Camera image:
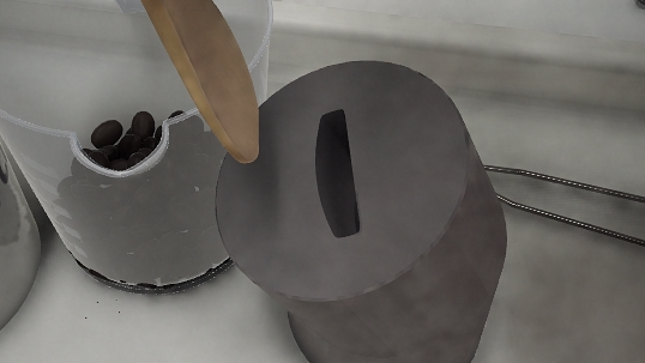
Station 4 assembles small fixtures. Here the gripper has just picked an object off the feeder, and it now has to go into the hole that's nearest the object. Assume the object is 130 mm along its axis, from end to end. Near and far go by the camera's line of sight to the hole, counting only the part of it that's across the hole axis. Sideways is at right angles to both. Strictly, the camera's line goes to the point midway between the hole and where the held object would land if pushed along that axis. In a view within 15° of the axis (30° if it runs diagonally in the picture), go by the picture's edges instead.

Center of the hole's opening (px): (334, 172)
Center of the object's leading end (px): (255, 135)
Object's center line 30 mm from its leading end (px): (193, 39)
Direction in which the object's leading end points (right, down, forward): [0.37, 0.53, 0.76]
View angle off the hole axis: 35 deg
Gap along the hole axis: 27.5 mm
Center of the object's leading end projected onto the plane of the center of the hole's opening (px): (303, 192)
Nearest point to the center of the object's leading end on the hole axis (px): (288, 113)

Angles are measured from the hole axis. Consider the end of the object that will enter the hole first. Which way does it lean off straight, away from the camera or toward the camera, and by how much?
Toward the camera, 5°

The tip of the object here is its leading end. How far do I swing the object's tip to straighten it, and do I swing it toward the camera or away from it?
5°, away from the camera

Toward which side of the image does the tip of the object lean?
Left

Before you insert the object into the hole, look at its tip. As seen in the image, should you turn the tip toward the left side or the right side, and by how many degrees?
The right side, 5 degrees
